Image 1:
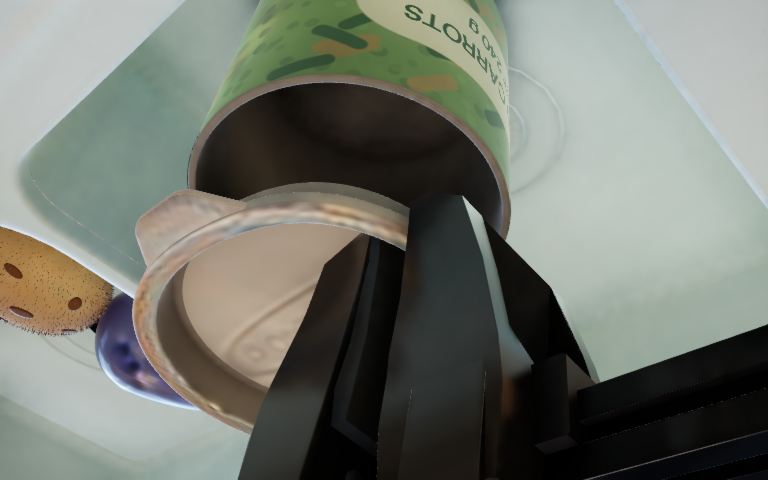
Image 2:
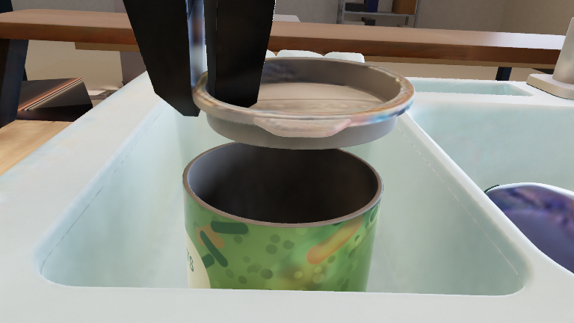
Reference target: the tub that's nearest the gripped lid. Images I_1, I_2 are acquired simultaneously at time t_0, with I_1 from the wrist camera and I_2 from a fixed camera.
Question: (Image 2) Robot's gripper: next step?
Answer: Swing the gripped lid's rear end 2° right and 3° to the far side, pivoting on its leading end. Shift the gripped lid 4.5 mm left and 3.3 mm to the near side. Then push it straight in.
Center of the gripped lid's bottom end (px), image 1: (325, 306)
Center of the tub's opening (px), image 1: (347, 213)
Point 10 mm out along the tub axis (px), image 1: (339, 250)
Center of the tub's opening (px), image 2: (283, 172)
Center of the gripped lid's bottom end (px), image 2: (301, 112)
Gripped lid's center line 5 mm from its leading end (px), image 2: (302, 96)
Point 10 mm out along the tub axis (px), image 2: (284, 143)
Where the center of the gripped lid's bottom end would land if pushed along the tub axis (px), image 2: (297, 168)
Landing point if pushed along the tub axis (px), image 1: (340, 232)
